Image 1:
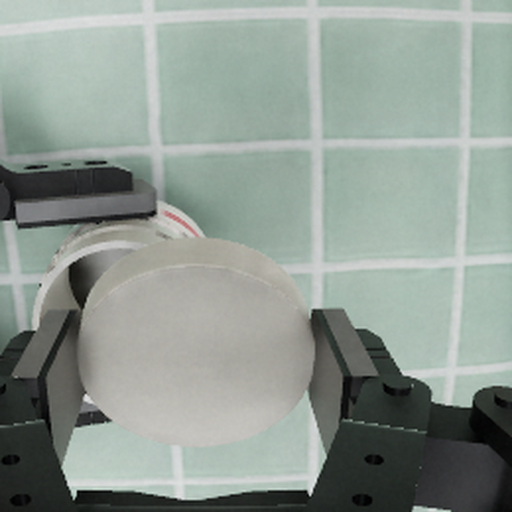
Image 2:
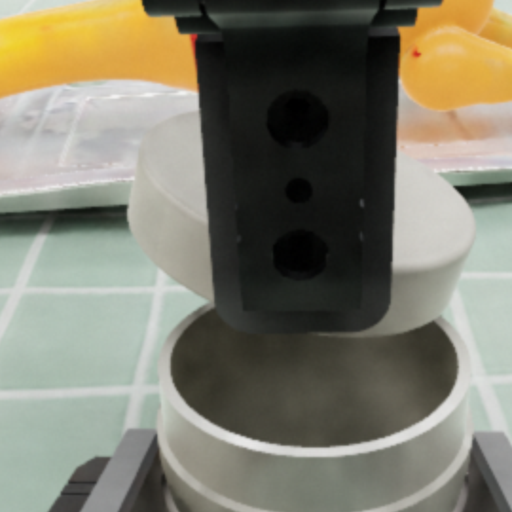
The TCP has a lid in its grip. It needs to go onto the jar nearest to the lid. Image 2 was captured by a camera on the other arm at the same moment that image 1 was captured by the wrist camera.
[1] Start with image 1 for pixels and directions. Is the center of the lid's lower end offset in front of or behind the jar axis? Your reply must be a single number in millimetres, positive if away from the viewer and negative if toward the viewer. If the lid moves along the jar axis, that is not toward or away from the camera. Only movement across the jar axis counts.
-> -5.5
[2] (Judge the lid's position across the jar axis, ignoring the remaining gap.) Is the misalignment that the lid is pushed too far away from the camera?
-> No
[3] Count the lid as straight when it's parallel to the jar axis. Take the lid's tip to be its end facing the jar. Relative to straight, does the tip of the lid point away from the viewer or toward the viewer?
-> toward
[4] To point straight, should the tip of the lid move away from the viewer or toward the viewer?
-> away
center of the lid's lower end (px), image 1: (195, 334)
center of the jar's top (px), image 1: (122, 330)
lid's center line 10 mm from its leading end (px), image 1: (195, 363)
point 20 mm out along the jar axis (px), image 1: (114, 365)
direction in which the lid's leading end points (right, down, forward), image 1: [0.01, -0.55, 0.83]
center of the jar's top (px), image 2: (312, 354)
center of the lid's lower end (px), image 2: (292, 240)
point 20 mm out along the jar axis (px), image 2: (311, 233)
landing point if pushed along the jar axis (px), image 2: (293, 293)
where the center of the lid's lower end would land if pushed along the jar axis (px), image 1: (195, 318)
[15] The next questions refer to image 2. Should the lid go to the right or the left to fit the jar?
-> It should go to the right.
